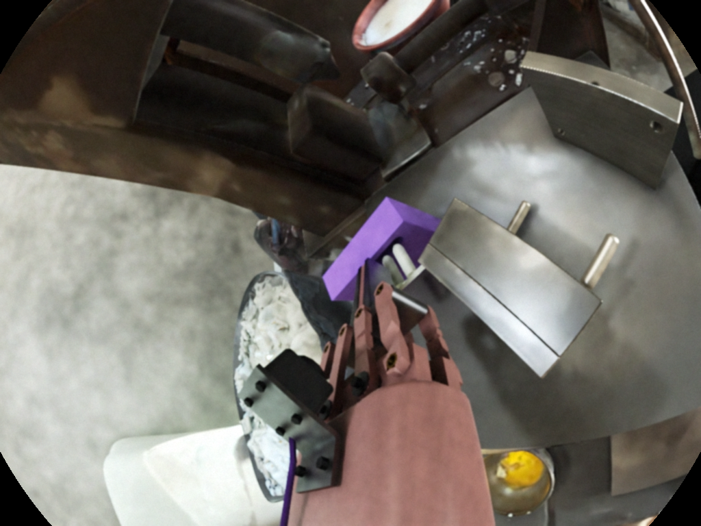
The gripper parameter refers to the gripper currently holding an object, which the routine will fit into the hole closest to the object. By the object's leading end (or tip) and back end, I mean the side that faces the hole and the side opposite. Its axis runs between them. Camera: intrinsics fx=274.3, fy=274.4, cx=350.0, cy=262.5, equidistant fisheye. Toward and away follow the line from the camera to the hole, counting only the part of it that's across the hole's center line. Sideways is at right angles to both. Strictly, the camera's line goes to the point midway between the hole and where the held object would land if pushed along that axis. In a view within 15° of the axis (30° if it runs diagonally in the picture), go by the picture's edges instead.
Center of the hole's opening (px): [382, 257]
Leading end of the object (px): [381, 263]
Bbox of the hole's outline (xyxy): [362, 236, 403, 276]
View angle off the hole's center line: 59 degrees
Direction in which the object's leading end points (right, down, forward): [-0.31, -0.74, 0.60]
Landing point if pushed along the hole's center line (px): [379, 260]

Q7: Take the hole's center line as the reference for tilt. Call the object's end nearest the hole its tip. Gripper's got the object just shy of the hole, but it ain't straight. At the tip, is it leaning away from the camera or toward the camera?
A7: Away

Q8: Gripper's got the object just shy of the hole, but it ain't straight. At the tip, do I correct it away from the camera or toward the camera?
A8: Toward

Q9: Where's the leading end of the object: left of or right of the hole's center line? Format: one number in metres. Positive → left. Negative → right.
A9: +0.0033

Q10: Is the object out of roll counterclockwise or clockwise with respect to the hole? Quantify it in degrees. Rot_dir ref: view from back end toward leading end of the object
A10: 1 degree clockwise

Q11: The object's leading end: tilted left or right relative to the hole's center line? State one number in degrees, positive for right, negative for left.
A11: +1
